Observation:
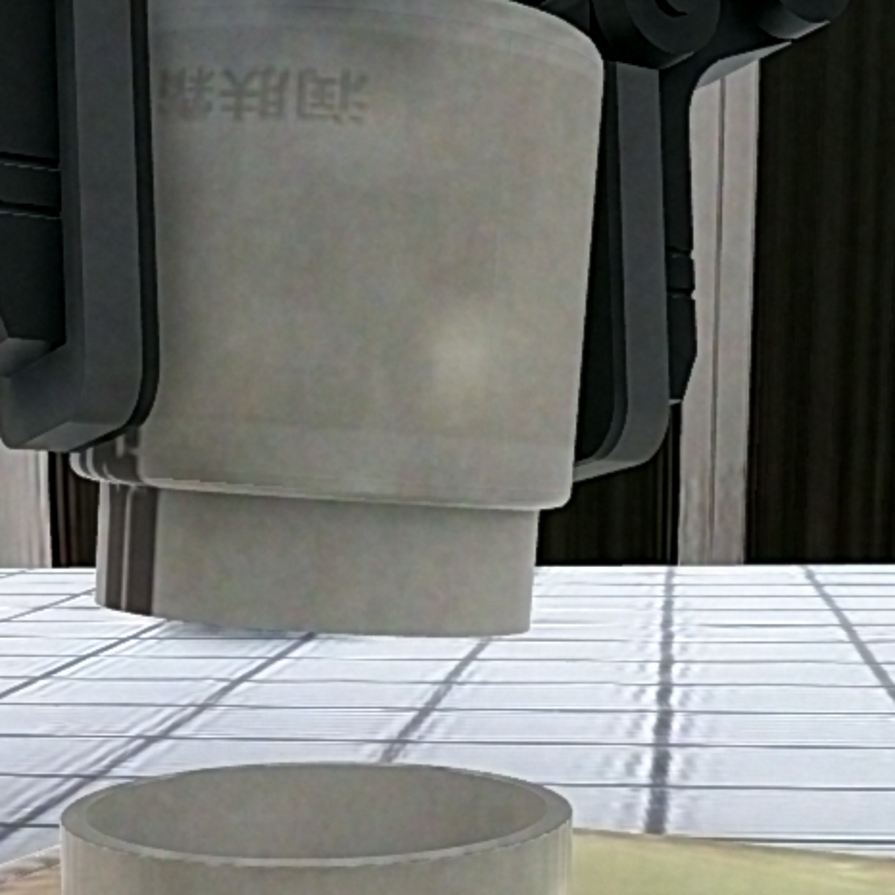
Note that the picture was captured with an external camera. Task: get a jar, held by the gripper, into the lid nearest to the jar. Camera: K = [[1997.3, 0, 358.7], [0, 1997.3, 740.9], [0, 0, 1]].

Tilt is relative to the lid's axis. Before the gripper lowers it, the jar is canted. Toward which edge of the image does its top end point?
Right
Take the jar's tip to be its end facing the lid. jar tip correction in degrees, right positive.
4
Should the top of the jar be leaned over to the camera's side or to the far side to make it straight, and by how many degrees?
To the camera's side, 2 degrees.
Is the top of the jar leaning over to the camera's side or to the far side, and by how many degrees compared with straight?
To the far side, 2 degrees.
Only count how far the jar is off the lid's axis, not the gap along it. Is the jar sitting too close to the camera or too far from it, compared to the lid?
Too far
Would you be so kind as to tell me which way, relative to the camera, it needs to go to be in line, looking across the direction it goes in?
Toward the camera
